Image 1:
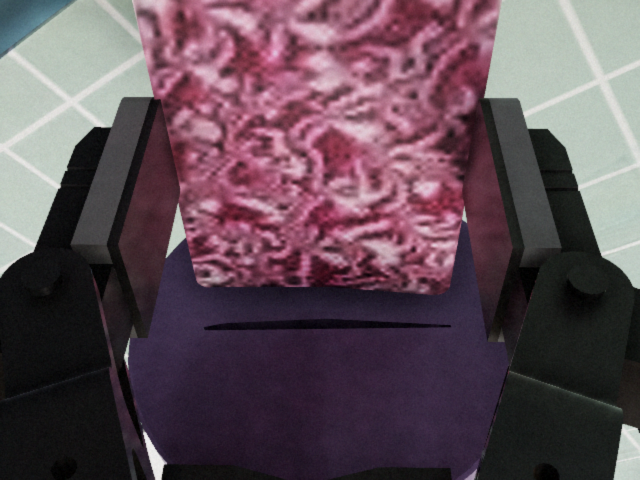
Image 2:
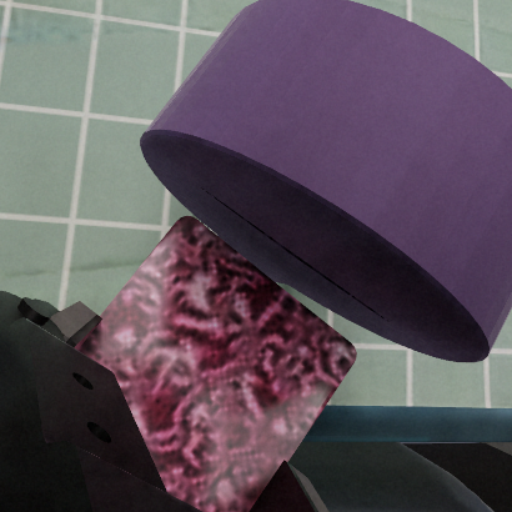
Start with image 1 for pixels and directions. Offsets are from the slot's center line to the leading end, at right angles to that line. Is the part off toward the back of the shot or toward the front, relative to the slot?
Toward the back
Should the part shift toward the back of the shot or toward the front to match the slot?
Toward the front
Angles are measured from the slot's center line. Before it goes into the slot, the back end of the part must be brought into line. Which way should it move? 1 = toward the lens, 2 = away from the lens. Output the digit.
1
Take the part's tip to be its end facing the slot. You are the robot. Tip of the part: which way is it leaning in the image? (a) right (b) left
b
